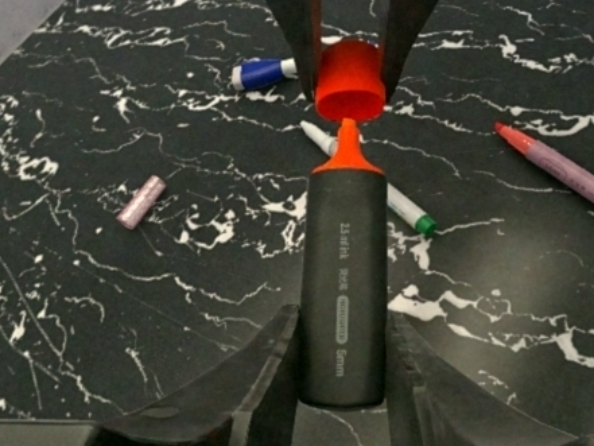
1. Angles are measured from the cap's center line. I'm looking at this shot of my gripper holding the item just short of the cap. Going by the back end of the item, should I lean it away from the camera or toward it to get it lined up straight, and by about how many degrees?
Toward the camera, 7.3°
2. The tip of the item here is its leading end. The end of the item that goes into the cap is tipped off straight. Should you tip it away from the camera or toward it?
away
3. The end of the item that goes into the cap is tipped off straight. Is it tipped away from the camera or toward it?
toward
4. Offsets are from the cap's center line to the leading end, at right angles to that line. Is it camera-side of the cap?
Yes.
